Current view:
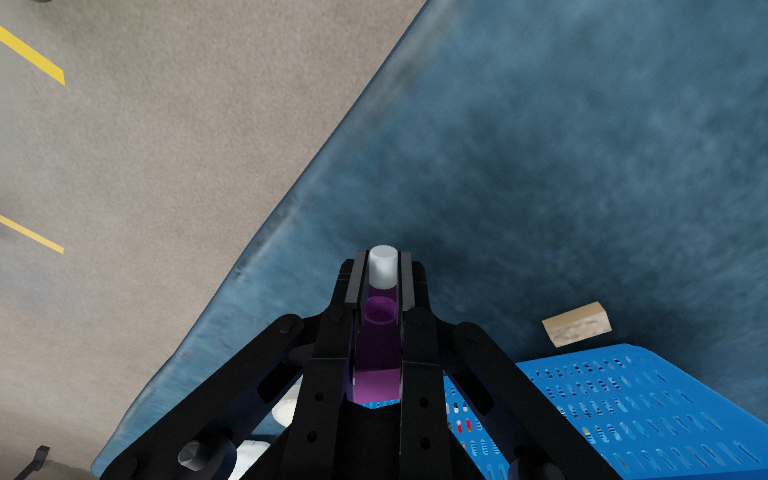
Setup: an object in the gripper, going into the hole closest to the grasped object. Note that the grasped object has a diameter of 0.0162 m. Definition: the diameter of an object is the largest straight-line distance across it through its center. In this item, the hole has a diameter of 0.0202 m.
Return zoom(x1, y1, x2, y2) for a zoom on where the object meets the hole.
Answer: zoom(280, 230, 410, 360)
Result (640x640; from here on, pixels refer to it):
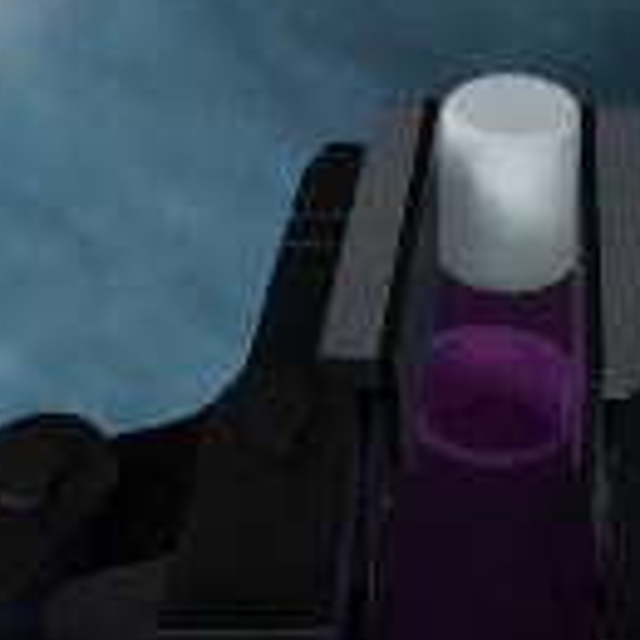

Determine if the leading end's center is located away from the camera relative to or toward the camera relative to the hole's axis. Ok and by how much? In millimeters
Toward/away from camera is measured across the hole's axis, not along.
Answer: toward, 2.5 mm

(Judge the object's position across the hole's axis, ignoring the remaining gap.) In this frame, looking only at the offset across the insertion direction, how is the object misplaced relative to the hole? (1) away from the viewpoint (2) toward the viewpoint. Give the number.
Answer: 2
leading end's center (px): (506, 246)
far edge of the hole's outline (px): (497, 334)
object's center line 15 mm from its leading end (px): (511, 134)
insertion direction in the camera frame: [-0.06, 0.87, 0.49]
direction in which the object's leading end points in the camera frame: [-0.04, 0.88, 0.48]
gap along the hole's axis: 24.9 mm
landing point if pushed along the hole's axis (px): (494, 405)
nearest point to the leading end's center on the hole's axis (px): (505, 232)
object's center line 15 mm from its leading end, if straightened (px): (515, 136)
